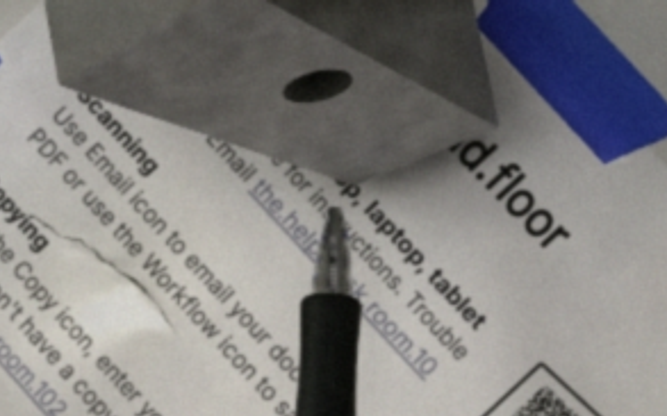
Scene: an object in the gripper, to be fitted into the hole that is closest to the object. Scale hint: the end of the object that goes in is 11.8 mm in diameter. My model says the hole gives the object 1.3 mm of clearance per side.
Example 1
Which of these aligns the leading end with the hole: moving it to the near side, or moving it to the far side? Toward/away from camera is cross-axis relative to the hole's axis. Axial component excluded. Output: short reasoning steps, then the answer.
Leading end at [336, 208], hole at [317, 86]
Gap along the axis ≈ 28.0 mm
Pushed straight in, it lands at [308, 69]
Its miss has a component of 18.7 px to the near side
Scale that way ≈ 2.17 px/mm
Offset = 18.7 / 2.17 = 8.6 mm
Final answer: far side

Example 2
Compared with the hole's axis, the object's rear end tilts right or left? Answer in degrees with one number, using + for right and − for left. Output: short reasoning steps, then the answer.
Leading end at [336, 208]
30 mm back along its center line: [328, 362]
If it were straight, that would be at [366, 361]
The difference has a component of 37.2 px left
At about 5.32 px/mm, that's 37.2 / 5.32 = 7.0 mm
Its rear end leans asin(7.0 / 30) = 13° that way, so its leading end points right
Final answer: -13

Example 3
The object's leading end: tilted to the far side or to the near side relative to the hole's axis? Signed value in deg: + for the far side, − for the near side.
+4

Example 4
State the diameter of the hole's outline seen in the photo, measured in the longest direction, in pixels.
71

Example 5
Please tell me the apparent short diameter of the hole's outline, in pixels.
30

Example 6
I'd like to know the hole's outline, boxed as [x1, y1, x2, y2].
[282, 69, 352, 102]

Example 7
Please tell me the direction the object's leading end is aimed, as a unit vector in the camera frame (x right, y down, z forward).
[0.05, -0.99, 0.12]
